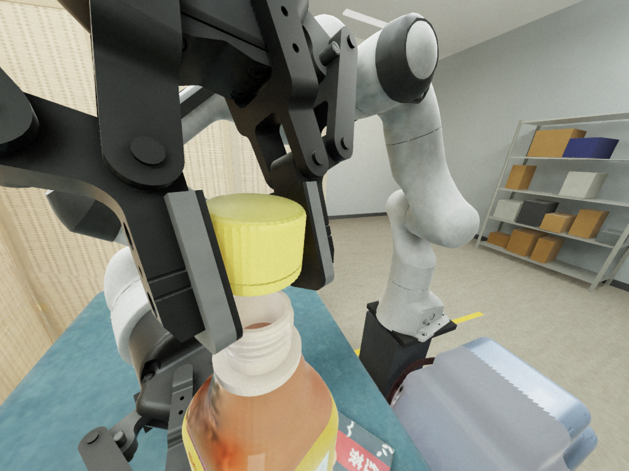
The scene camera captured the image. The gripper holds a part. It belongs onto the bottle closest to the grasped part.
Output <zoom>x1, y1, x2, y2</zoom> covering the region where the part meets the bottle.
<zoom>130, 160, 350, 380</zoom>
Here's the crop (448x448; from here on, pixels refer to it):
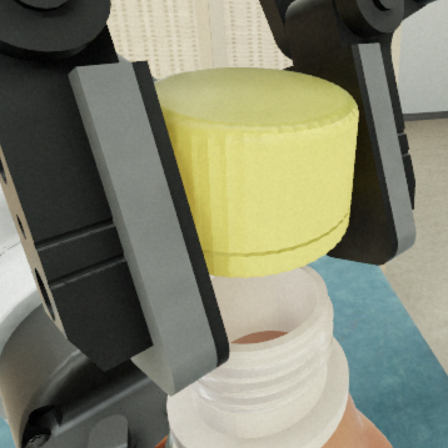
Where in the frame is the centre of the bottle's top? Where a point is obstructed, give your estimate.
(257, 297)
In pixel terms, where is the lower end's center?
(254, 216)
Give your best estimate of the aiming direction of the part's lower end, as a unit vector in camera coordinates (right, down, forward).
[-0.11, 0.90, 0.41]
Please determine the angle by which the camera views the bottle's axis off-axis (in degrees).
51
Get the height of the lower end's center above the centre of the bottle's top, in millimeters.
16.4
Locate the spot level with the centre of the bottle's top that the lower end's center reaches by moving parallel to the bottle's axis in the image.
(259, 297)
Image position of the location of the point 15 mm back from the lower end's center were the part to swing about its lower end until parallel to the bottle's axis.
(249, 129)
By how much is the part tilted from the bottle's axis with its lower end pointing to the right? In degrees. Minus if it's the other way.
-3
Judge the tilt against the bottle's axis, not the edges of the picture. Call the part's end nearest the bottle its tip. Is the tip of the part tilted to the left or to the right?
The tip is tilted to the left.
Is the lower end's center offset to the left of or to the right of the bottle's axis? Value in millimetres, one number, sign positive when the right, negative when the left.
0.3
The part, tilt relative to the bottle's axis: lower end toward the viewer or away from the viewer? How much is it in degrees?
5° away
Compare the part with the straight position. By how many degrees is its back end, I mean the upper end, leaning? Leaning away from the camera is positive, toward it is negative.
-5°
